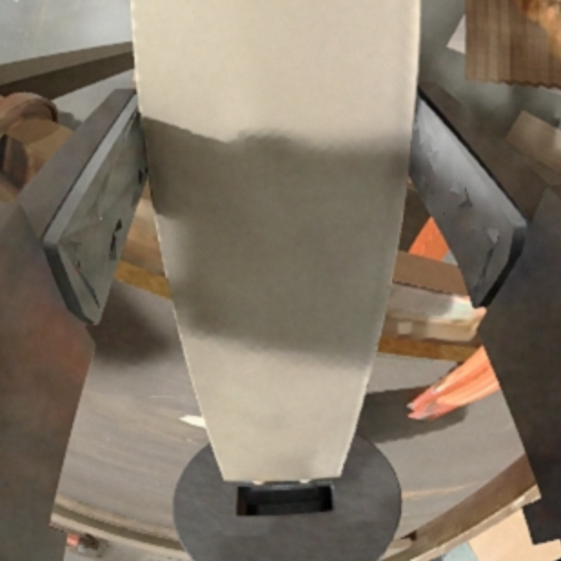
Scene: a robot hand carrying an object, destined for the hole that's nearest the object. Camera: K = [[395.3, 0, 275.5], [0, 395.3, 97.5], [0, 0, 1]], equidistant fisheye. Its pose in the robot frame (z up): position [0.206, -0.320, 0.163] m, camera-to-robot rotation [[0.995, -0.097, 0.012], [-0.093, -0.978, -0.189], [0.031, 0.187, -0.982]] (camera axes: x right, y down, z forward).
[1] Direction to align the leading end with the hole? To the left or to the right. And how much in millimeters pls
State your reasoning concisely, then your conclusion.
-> Leading end at [281, 476], hole at [285, 499]
Gap along the axis ≈ 46.4 mm
Pushed straight in, it lands at [289, 507]
Its miss has a component of 2.2 px to the right
Scale that way ≈ 1.95 px/mm
Offset = 2.2 / 1.95 = 1.1 mm
Answer: 1.1 mm left
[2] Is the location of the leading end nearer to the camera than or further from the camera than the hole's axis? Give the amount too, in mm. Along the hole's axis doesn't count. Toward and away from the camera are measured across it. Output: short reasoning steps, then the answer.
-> Leading end at [281, 476], hole at [285, 499]
Gap along the axis ≈ 46.4 mm
Pushed straight in, it lands at [289, 507]
Its miss has a component of 8.3 px nearer to the camera
Scale that way ≈ 1.54 px/mm
Offset = 8.3 / 1.54 = 5.4 mm
Answer: 5.4 mm nearer
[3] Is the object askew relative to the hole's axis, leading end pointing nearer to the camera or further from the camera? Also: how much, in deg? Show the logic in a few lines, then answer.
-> If it were straight, the object would be seen about 25° from end-on
It's seen about 20° from end-on
Its rear end leans 25 - 20 = 5° nearer to the camera, so its leading end points further from the camera
Answer: 5° further
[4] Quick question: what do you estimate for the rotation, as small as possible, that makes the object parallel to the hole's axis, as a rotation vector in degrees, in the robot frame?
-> [-4, 0, 4]
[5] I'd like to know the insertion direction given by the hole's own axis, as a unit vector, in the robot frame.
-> [0.00, -1.00, 0.00]
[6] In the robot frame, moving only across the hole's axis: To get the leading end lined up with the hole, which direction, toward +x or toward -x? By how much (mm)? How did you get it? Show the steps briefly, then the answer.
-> Move to the right ≈ -1.1 mm, along [0.99, 0.00, -0.15]
Move further from the camera ≈ 5.4 mm, along [-0.15, 0.00, -0.99]
x: -1.1 × 0.99 + 5.4 × -0.15 = -1.9 mm
Answer: 1.9 mm -x
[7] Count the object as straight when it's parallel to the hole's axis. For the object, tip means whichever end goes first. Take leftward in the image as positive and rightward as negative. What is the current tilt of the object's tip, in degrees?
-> 4°
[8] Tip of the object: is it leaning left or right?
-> Left.
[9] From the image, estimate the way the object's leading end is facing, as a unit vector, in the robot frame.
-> [-0.08, -0.99, -0.08]
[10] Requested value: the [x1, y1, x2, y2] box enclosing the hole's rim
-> [236, 480, 336, 516]
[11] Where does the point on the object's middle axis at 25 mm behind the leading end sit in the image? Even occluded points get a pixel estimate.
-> [281, 457]
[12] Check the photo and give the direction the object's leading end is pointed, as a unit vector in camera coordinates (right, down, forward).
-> [0.01, 0.96, 0.26]
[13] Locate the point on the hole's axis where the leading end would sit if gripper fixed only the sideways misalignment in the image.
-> [276, 467]
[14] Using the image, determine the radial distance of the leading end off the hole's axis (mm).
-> 5.5
